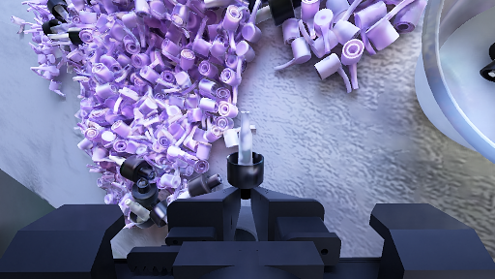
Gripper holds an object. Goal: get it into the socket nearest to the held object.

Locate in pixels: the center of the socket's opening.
[236, 239]
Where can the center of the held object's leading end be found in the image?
[245, 195]
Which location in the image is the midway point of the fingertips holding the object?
[246, 188]
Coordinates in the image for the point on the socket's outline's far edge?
[237, 228]
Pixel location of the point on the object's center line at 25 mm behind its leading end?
[245, 168]
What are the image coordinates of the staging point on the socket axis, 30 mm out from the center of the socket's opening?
[240, 202]
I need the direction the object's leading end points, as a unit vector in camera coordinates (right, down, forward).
[0.00, 0.96, 0.29]
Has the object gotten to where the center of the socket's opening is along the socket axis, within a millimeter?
No
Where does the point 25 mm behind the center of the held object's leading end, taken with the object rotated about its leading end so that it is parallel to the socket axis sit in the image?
[248, 166]
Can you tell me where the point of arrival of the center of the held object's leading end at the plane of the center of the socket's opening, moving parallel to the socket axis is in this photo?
[241, 228]
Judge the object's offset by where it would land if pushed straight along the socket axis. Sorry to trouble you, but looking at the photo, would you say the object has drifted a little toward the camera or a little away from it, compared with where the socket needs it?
away
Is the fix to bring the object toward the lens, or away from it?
Toward the lens, 17 mm.
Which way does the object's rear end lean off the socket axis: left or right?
Left
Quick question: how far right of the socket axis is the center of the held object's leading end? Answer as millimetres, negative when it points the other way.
4
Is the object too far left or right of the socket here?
right
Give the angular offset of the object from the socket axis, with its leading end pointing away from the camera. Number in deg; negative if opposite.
14
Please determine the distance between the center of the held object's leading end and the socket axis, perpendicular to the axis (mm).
17
